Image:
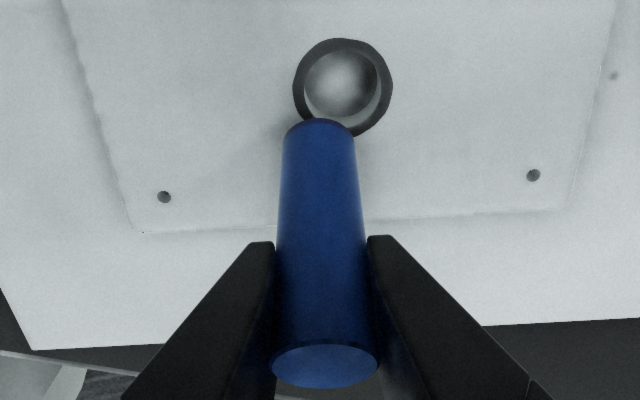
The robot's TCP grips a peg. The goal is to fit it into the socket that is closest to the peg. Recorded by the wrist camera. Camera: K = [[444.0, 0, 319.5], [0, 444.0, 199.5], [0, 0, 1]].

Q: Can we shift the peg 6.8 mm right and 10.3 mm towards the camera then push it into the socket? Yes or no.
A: No. Swing the peg's rear end 18° towards the camera, pivoting on its leading end. Then make that move, and guide it straight in.
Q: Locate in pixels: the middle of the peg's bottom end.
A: (318, 146)
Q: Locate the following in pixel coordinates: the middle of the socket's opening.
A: (342, 91)
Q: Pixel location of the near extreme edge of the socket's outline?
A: (338, 50)
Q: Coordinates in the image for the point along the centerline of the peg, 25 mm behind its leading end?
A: (320, 233)
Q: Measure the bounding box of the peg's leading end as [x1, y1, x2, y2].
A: [282, 116, 354, 173]
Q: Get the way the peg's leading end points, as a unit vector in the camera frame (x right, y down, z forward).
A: [-0.02, -0.72, 0.70]
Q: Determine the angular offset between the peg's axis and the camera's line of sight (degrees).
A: 39°
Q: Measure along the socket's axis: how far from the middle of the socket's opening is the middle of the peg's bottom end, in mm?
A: Can't tell exactly when looking along the axis: roughly 0 to 10 mm. A side view would settle it.
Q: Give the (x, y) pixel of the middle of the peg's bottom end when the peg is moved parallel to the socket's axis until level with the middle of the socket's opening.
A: (318, 138)
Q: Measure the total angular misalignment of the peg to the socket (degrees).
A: 18°
